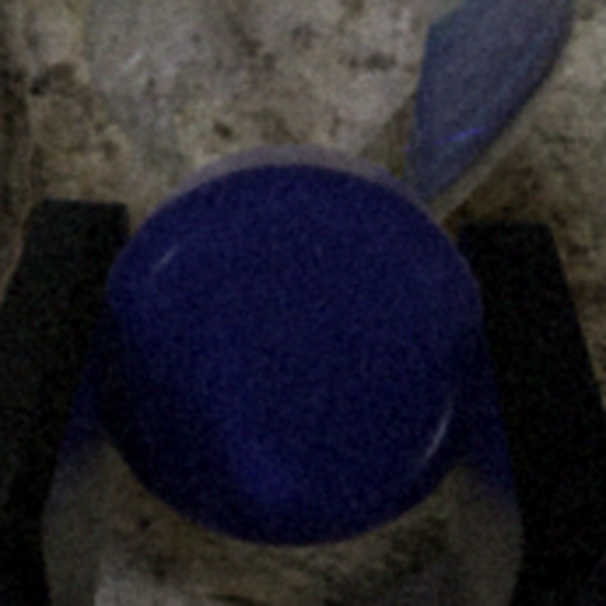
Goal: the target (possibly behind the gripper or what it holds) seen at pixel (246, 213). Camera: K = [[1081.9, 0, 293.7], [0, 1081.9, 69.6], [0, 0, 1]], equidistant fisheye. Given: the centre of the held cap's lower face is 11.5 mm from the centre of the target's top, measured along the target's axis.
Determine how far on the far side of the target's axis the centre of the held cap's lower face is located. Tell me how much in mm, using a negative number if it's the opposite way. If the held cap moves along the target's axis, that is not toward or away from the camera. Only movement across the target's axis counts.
1.0
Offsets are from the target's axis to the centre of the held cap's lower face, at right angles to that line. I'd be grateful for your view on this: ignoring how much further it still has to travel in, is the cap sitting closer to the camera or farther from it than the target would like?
farther
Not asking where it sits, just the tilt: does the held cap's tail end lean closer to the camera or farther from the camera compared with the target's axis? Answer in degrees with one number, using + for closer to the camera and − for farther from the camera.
26
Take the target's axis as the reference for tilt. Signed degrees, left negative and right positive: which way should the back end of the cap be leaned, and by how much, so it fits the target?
-2°
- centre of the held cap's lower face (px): [291, 315]
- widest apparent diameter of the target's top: 259 px
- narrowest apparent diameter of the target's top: 213 px
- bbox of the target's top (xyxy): [124, 97, 375, 316]
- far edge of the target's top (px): [215, 309]
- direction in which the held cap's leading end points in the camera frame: [0.00, -0.01, 1.00]
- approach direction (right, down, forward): [0.18, -0.41, 0.90]
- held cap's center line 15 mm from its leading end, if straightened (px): [258, 426]
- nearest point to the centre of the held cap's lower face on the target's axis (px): [219, 280]
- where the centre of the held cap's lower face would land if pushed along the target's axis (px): [312, 245]
